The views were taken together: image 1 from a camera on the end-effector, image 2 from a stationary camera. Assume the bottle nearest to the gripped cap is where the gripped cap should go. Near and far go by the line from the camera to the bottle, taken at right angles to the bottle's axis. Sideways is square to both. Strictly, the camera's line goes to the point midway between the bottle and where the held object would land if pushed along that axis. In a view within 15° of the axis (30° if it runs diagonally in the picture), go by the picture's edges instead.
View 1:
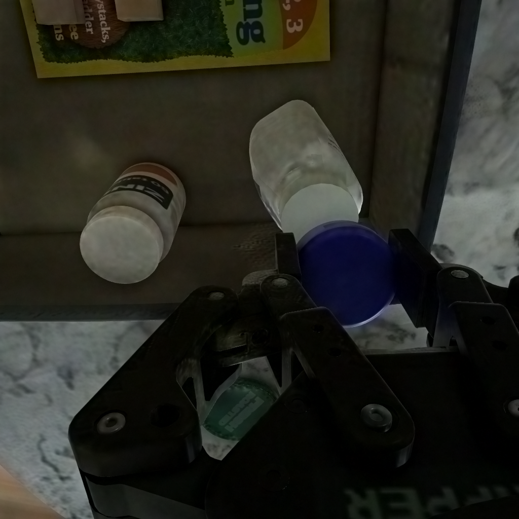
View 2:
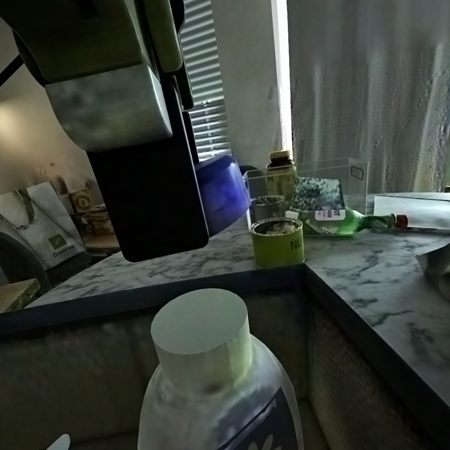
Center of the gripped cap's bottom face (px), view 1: [338, 267]
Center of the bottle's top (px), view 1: [319, 220]
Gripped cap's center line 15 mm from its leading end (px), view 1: [345, 278]
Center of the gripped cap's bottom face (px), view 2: [197, 223]
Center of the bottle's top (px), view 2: [199, 315]
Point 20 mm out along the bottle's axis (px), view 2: [188, 267]
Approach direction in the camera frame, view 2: [0.15, 0.94, 0.30]
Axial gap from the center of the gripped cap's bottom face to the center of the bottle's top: 34.6 mm
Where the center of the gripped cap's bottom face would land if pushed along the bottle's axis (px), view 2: [214, 308]
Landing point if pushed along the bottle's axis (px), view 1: [324, 231]
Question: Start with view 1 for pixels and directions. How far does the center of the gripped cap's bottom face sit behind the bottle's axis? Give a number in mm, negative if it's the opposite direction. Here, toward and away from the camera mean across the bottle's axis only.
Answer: 6.3
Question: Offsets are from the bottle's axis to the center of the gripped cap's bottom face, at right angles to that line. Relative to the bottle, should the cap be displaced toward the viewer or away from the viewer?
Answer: Toward the viewer
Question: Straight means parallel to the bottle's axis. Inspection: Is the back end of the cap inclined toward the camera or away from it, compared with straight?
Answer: The back end is inclined 13° toward the camera.
